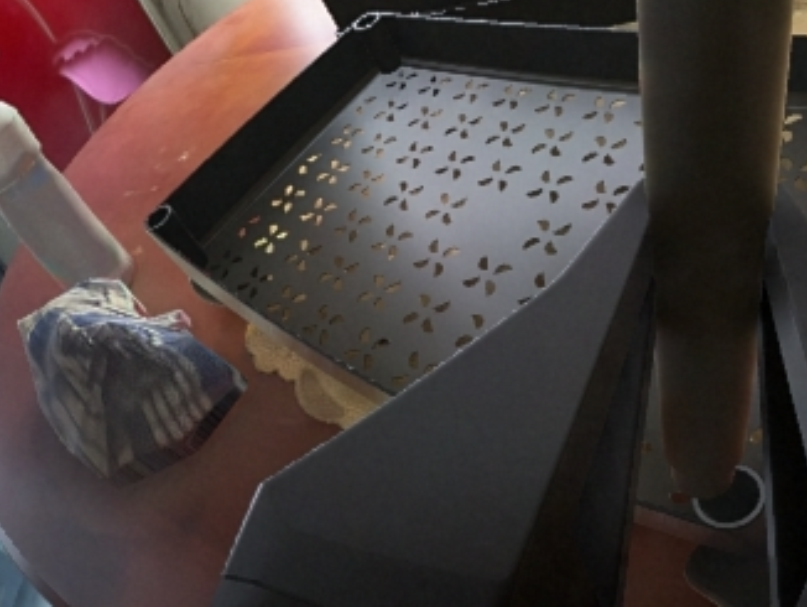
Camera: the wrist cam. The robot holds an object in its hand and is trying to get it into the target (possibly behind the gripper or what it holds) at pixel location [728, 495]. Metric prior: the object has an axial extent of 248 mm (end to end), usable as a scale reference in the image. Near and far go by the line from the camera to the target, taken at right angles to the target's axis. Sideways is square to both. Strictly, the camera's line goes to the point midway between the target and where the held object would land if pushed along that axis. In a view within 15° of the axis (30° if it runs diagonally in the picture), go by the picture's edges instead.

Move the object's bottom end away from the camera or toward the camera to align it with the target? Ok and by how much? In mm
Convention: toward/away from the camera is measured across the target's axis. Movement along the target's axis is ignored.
toward, 3 mm
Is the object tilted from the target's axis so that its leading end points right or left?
left
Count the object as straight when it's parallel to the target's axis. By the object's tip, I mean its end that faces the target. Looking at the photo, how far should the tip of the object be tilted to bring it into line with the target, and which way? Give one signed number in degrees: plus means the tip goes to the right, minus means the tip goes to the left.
13.4°
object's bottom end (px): [703, 474]
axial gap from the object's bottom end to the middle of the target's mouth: 11 mm
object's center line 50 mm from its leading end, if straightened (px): [628, 377]
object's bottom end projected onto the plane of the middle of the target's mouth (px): [715, 489]
